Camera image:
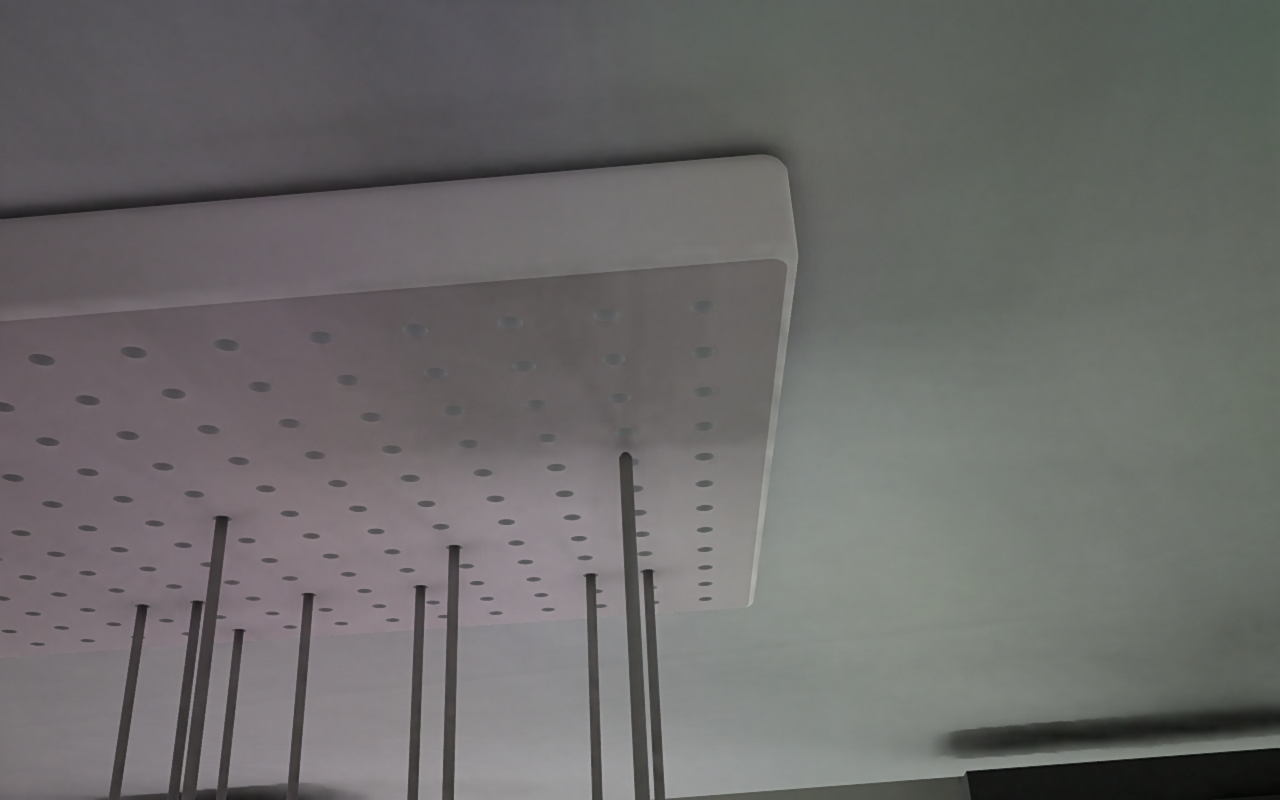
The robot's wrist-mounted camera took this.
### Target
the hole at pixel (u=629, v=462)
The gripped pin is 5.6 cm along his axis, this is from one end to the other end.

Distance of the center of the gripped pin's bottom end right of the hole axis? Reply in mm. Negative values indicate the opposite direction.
-0.5
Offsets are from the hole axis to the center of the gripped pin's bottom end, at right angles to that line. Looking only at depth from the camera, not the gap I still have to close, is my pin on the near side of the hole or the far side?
It's on the near side.
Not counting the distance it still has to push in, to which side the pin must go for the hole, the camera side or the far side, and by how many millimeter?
To the far side, 5.0 mm.
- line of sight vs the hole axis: 67°
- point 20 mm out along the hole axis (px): [636, 608]
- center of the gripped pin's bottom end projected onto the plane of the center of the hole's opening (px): [625, 447]
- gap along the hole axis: 0.9 mm
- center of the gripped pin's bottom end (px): [625, 453]
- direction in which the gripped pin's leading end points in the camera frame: [-0.05, -0.89, 0.45]
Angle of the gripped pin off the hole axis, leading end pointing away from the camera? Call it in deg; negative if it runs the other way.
+1
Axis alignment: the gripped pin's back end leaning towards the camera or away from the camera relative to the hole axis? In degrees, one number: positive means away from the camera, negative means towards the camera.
-1
